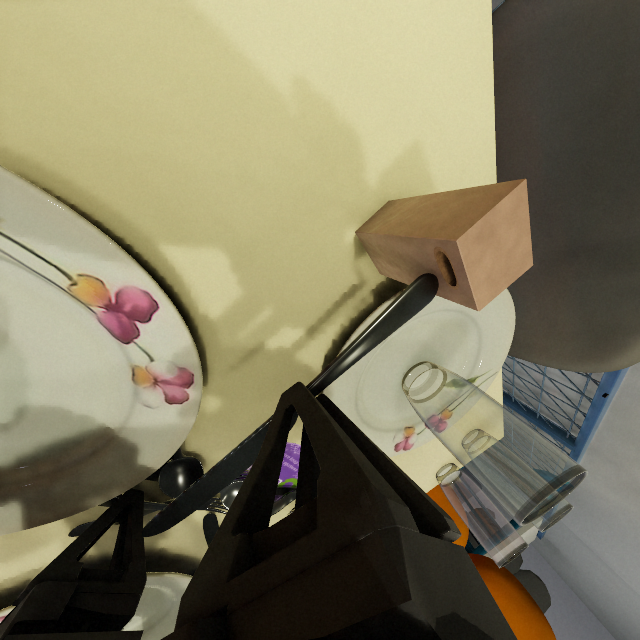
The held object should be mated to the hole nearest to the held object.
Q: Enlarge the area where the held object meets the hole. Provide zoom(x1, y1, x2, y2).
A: zoom(350, 220, 510, 380)
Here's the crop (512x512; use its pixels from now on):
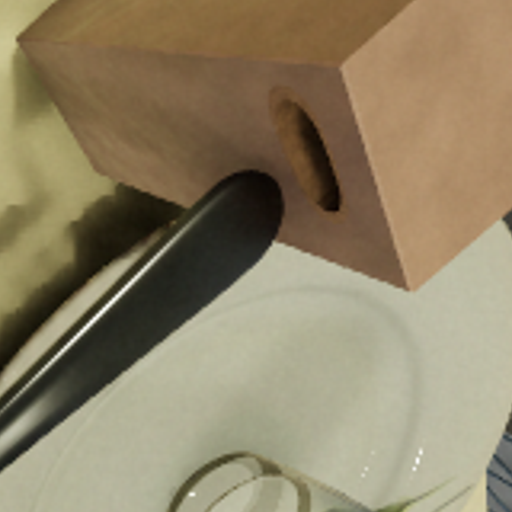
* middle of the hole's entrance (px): [308, 158]
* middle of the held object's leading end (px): [278, 187]
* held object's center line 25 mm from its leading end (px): [178, 279]
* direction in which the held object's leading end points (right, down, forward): [0.74, -0.67, 0.00]
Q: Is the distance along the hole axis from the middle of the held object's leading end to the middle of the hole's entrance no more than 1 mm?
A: yes
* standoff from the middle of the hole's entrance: 0.4 mm
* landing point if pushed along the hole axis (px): [280, 186]
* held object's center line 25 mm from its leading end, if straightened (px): [175, 279]
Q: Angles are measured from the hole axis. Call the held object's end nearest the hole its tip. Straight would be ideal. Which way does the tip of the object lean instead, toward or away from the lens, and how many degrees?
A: Away from the lens, 2.8°
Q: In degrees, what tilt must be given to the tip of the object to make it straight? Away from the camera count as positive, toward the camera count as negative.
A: -2.8°
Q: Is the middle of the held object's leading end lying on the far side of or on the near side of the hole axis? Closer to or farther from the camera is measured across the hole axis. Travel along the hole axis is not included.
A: far side
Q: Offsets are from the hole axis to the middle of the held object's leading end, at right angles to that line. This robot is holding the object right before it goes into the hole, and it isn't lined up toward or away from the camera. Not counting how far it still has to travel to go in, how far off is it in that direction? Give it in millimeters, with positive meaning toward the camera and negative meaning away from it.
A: -12.9 mm
